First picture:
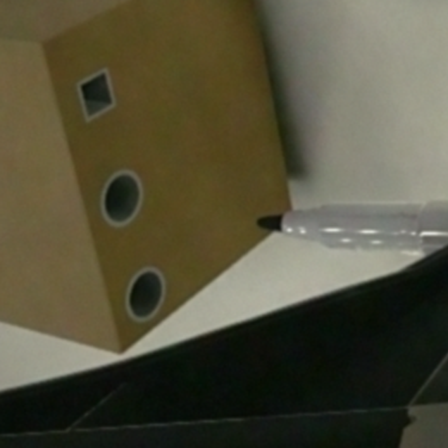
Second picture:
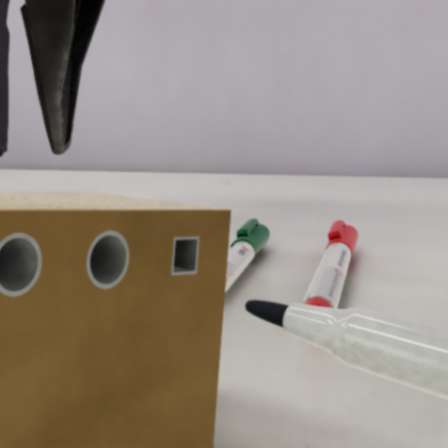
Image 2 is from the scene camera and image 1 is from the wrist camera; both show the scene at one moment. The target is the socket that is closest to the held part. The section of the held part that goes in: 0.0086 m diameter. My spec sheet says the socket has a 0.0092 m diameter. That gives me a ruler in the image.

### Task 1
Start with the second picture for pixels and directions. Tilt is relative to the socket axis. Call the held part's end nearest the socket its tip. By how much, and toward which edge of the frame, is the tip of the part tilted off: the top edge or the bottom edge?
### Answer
2.4° toward the top edge
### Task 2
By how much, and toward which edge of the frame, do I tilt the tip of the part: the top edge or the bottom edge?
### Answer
2.4° toward the bottom edge
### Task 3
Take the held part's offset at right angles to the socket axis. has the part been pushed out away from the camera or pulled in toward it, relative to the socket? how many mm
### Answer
pulled in toward the camera, 0.6 mm
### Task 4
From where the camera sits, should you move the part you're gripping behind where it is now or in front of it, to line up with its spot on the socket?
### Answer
Behind
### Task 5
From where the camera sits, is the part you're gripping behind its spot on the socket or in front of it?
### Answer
In front
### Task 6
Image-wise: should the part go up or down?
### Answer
Up
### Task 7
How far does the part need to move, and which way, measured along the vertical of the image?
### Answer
2.1 mm toward the top
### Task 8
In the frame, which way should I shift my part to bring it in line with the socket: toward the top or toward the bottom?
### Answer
top
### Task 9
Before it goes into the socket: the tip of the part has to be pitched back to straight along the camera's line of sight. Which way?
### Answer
Away from the lens
